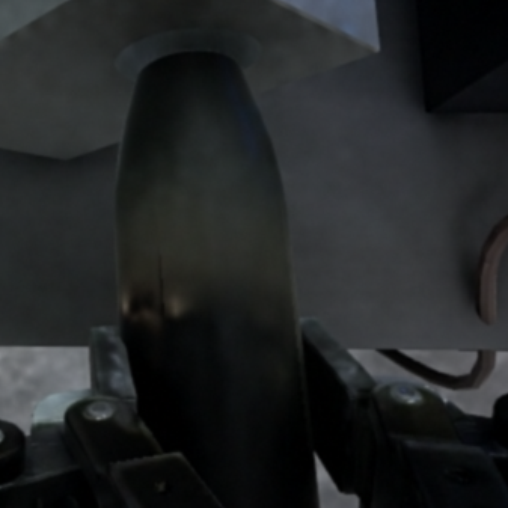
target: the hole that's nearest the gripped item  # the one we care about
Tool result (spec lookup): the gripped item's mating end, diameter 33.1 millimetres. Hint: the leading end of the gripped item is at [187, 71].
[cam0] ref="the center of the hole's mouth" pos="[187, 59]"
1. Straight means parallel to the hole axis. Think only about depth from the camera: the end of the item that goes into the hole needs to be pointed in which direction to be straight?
Toward the camera
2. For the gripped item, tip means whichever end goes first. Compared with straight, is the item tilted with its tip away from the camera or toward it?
It's tilted with its tip away from the camera.
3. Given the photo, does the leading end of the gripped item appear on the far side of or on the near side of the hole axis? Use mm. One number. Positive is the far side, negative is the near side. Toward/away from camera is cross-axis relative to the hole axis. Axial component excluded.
2.0
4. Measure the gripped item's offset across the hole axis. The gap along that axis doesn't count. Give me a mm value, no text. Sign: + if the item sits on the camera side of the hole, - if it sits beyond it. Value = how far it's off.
-2.0
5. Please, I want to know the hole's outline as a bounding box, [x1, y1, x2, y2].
[115, 27, 261, 85]
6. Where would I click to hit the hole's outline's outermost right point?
[261, 51]
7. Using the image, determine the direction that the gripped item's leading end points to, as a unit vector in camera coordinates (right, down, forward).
[-0.04, -0.97, 0.22]
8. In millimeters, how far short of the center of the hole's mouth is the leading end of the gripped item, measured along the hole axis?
2.2 mm
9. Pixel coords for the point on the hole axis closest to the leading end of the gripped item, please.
[187, 68]
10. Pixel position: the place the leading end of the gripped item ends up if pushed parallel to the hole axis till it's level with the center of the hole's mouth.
[187, 62]
